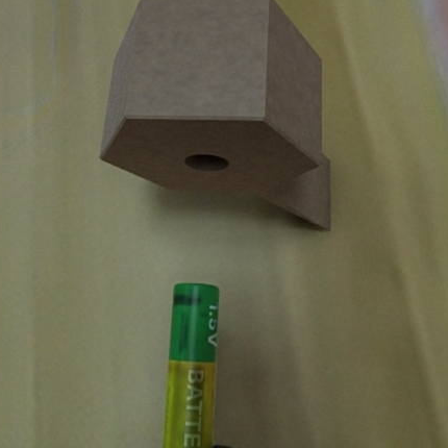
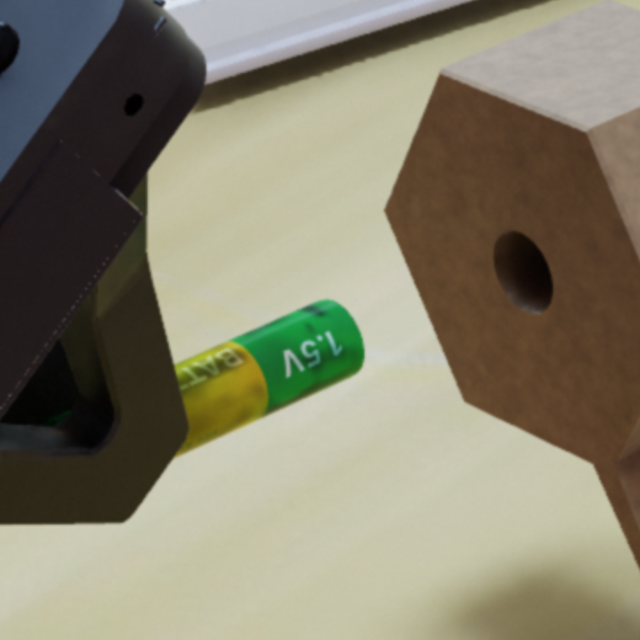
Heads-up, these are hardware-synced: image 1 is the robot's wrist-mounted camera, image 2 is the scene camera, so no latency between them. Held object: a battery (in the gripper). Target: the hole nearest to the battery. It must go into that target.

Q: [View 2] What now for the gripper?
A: Shift the battery 2 mm toward the bottom of the picture and 2 mm away from the viewer. Then push it straight in.
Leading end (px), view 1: (196, 285)
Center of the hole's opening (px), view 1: (206, 162)
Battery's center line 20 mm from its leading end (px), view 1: (191, 380)
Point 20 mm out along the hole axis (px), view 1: (200, 241)
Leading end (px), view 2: (339, 336)
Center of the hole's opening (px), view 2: (522, 272)
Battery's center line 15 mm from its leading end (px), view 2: (247, 378)
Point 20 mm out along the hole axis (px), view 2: (404, 326)
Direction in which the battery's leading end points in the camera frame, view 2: [0.75, -0.34, 0.56]
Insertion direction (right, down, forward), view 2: [0.77, -0.35, 0.54]
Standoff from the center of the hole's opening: 31 mm
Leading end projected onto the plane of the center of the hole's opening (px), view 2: (523, 253)
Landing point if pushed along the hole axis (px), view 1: (206, 158)
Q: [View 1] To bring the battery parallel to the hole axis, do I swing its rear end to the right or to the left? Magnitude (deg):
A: 1° left
